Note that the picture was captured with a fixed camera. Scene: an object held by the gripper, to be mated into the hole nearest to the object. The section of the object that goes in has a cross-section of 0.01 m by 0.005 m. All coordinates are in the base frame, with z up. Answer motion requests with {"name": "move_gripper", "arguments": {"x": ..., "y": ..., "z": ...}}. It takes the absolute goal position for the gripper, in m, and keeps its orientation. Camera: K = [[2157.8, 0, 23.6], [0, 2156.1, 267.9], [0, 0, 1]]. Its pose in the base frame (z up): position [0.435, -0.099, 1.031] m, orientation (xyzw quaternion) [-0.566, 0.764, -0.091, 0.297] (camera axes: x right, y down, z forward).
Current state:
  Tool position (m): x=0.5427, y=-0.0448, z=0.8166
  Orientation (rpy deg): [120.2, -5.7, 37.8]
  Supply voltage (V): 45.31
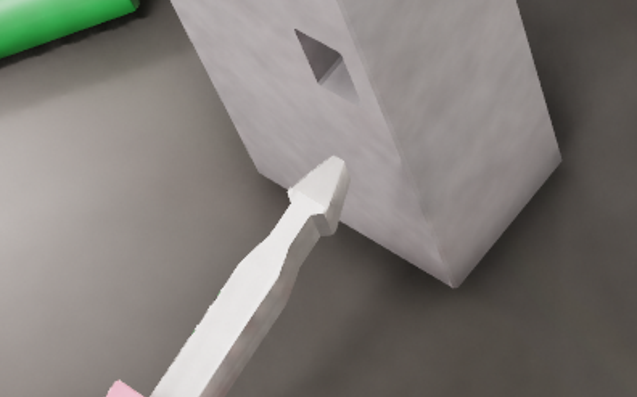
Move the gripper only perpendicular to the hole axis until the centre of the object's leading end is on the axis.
{"name": "move_gripper", "arguments": {"x": 0.5505, "y": -0.0394, "z": 0.8174}}
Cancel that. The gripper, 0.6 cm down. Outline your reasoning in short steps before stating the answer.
Now at x=0.5427, y=-0.0448, z=0.8166
Move by x=0.0000, y=0.0000, z=-0.0060
x: 0.5427 + 0.0000 = 0.5427
y: -0.0448 + 0.0000 = -0.0448
z: 0.8166 - 0.0060 = 0.8106
Answer: {"name": "move_gripper", "arguments": {"x": 0.5427, "y": -0.0448, "z": 0.8106}}
